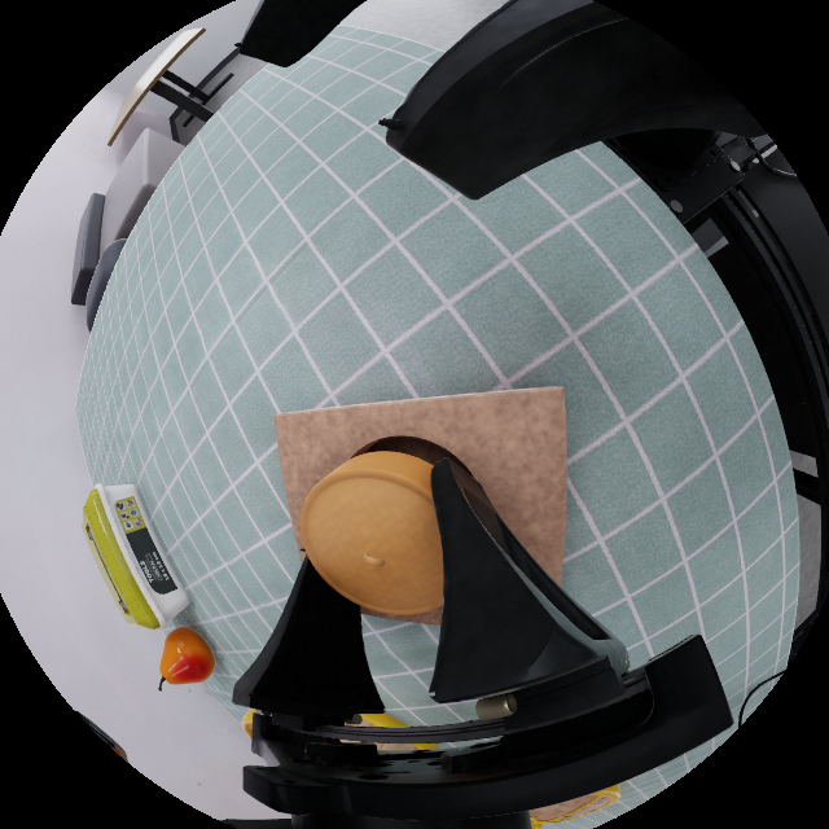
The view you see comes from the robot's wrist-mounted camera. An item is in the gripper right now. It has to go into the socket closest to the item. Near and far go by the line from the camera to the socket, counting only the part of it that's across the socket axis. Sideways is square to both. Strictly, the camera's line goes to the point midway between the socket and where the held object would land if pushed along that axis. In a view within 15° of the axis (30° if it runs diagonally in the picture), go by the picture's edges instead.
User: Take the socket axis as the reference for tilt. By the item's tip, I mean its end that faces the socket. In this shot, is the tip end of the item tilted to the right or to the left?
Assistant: It's tilted to the left.
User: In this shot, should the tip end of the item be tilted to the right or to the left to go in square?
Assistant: It should be tilted to the right.
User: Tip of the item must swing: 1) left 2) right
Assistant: 2
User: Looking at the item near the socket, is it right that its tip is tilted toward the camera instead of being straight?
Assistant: Yes
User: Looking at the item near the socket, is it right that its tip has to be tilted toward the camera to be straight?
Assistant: No
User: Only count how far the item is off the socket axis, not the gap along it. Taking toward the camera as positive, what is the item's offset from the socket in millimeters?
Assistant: -4 mm
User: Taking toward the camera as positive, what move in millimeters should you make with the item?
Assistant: 4 mm
